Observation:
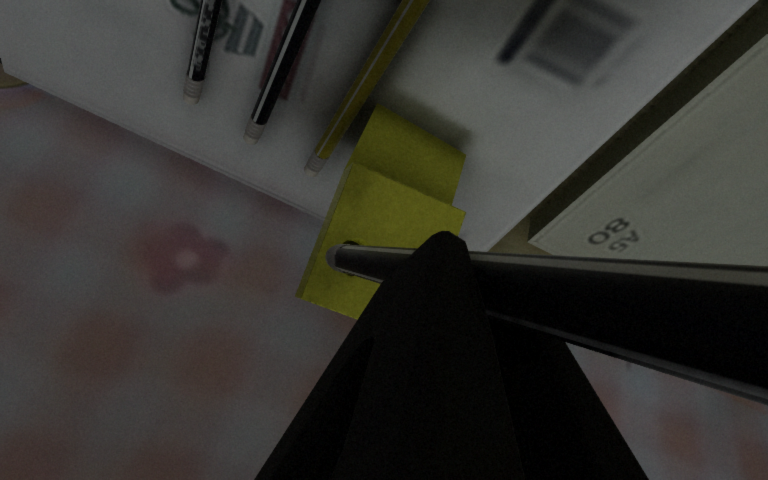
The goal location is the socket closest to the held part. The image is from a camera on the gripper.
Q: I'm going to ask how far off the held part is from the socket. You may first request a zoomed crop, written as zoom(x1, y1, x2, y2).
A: zoom(250, 180, 410, 340)
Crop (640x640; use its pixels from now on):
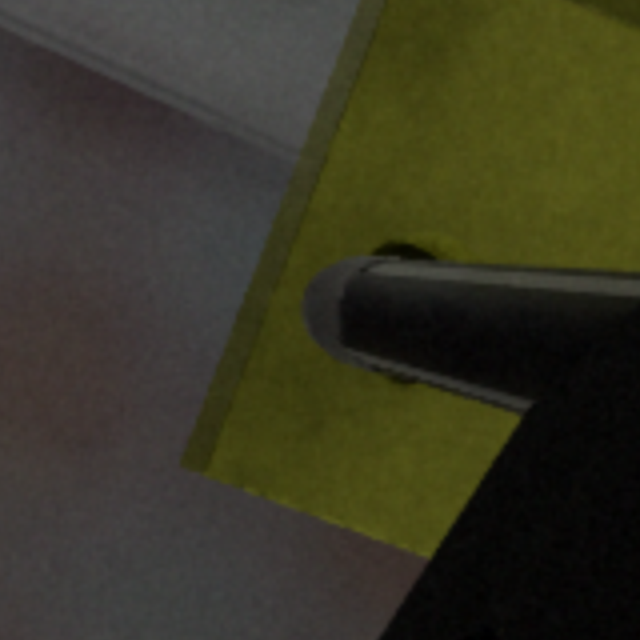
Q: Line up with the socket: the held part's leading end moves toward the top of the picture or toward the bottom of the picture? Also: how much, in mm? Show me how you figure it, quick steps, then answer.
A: Leading end at [346, 307], socket at [425, 310]
Gap along the axis ≈ 12.3 mm
Pushed straight in, it lands at [315, 312]
Its miss has a component of 2.7 px toward the bottom of the picture
Scale that way ≈ 13.15 px/mm
Offset = 2.7 / 13.15 = 0.2 mm
=> 0.2 mm up
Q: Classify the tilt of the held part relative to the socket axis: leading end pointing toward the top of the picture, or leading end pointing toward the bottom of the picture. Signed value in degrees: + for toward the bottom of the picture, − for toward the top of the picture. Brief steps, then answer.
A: Leading end at [346, 307]
50 mm back along its center line: [547, 344]
If it were straight, that would be at [549, 278]
The difference has a component of 65.6 px toward the bottom of the picture
At about 21.64 px/mm, that's 65.6 / 21.64 = 3.0 mm
Its rear end leans asin(3.0 / 50) = 3° that way, so its leading end points toward the top of the picture
=> -3
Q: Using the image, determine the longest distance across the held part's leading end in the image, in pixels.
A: 95
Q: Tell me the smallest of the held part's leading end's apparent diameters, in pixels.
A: 92
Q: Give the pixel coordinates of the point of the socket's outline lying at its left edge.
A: [347, 309]
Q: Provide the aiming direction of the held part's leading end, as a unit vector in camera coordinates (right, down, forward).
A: [-0.28, 0.00, 0.96]
